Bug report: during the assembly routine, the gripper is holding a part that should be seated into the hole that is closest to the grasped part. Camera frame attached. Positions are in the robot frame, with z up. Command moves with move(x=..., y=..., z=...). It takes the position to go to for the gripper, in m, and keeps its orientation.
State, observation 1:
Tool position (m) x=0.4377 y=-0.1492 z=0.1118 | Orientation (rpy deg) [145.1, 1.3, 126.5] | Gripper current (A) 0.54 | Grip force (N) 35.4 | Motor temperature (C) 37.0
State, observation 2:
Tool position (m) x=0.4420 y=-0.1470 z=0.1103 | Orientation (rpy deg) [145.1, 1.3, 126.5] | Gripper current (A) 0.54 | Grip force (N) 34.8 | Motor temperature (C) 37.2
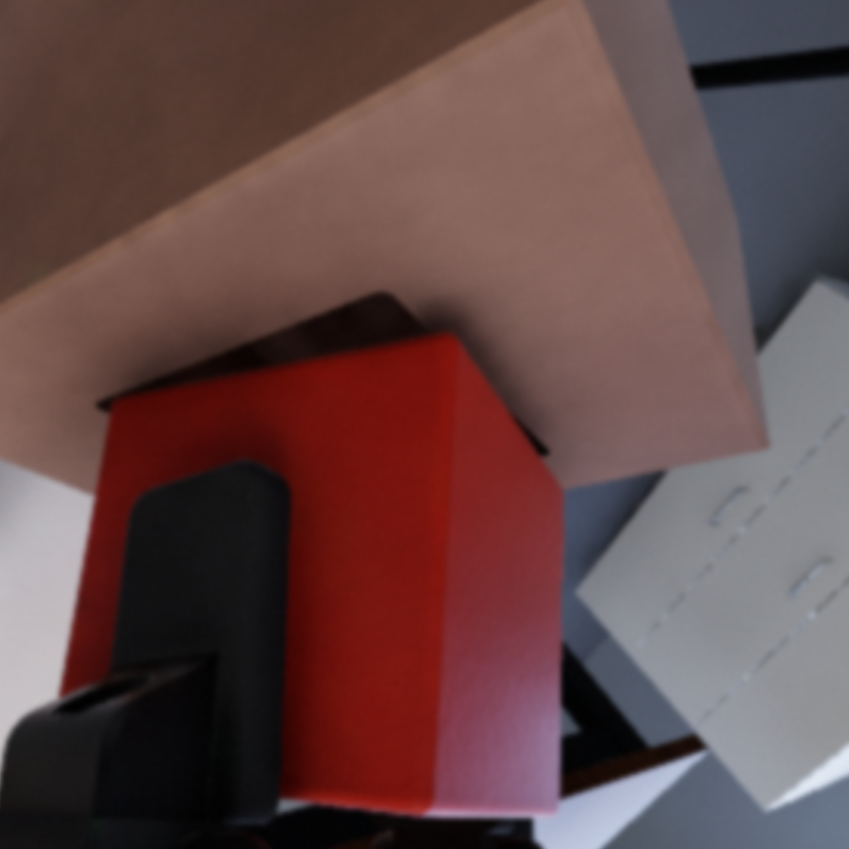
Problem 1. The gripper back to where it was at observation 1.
move(x=0.4377, y=-0.1492, z=0.1118)
